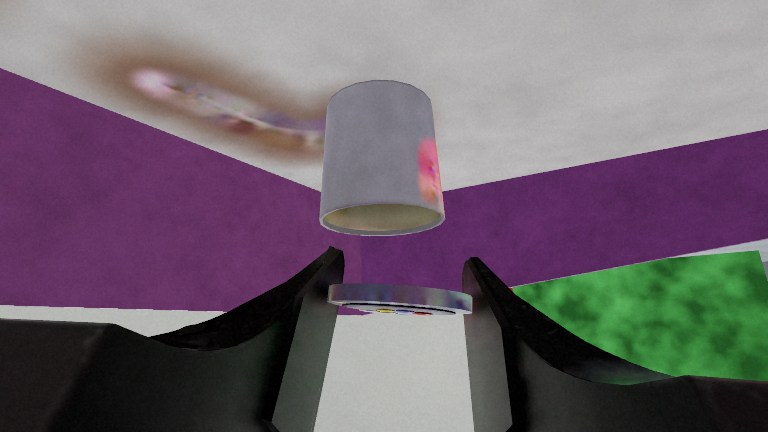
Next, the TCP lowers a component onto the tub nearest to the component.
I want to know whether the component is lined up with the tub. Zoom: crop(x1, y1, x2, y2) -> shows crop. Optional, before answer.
crop(300, 150, 540, 390)
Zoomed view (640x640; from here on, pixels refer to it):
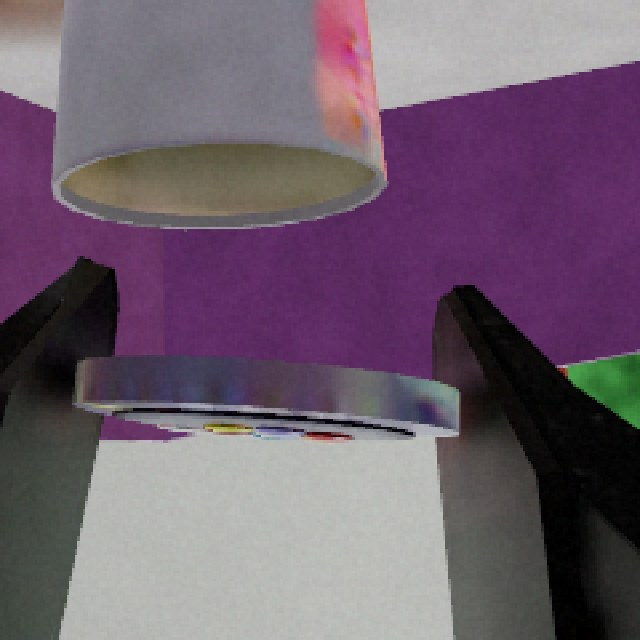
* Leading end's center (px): [265, 381]
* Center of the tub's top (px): [219, 192]
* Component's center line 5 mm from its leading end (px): [262, 422]
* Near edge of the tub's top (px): [216, 161]
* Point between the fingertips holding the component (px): [271, 267]
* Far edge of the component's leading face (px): [262, 397]
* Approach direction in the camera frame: [-0.02, -0.96, 0.27]
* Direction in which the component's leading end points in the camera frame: [0.07, -0.96, 0.28]
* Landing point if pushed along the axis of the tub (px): [258, 191]
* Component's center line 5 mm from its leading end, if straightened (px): [266, 422]
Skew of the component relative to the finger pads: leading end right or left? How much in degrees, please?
0 deg
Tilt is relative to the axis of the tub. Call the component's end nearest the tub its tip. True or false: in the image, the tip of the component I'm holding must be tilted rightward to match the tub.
False
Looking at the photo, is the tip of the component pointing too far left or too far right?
It's pointing too far right.
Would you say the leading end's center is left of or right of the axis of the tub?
Right
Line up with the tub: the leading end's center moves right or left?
Left
